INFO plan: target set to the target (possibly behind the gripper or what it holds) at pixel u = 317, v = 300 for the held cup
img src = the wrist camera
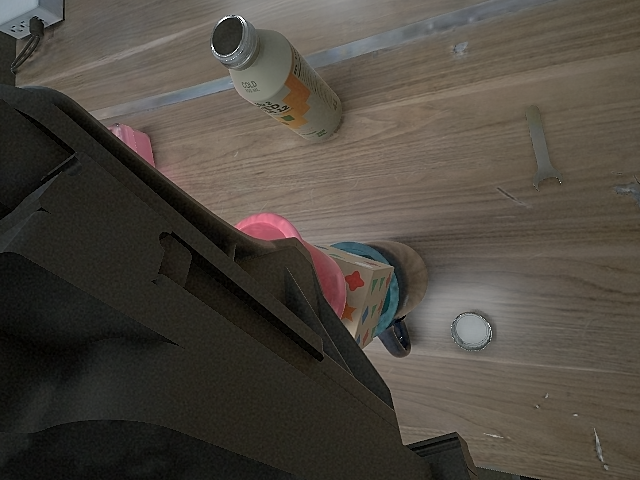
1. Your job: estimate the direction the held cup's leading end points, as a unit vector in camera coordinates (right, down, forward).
[0.61, 0.27, 0.74]
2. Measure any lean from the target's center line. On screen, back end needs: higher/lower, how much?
Lower, 18°
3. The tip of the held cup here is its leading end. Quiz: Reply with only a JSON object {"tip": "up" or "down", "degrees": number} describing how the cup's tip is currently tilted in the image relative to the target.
{"tip": "down", "degrees": 18}
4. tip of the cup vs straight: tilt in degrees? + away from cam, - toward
-11°
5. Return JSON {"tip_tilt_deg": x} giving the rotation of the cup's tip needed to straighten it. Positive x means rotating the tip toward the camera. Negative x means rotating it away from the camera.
{"tip_tilt_deg": -11}
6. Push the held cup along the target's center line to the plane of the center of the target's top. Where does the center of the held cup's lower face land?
(318, 294)
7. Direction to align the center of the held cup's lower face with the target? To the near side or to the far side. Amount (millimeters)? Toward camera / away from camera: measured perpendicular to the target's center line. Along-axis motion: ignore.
Far side, 1.9 mm
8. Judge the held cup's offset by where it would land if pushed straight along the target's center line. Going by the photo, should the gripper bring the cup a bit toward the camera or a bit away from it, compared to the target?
A bit away from the camera, 1.9 mm.
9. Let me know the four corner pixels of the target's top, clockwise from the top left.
(290, 242), (374, 270), (347, 363), (267, 327)
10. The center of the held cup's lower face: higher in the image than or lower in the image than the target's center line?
Higher
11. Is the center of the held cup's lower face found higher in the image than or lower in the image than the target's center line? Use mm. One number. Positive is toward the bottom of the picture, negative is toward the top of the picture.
-3.1
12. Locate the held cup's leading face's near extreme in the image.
(346, 283)
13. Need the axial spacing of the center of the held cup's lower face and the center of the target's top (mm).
15.0 mm
